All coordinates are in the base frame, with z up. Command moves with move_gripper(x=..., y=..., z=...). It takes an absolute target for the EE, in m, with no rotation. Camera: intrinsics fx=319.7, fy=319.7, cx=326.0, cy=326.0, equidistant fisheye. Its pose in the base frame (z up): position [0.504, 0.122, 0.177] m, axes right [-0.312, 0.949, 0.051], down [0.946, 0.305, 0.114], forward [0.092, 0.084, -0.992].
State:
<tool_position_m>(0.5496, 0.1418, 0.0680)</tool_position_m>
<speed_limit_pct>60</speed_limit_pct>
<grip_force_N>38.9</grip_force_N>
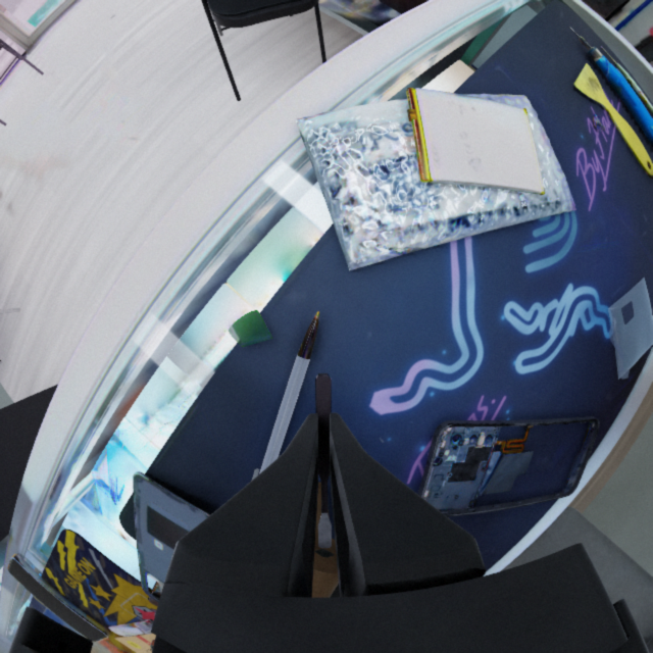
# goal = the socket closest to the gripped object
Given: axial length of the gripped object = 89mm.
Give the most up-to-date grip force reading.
38.9 N

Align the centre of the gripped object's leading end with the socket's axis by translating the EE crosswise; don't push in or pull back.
move_gripper(x=0.5496, y=0.1420, z=0.0701)

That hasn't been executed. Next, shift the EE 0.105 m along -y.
move_gripper(x=0.5496, y=0.0368, z=0.0680)
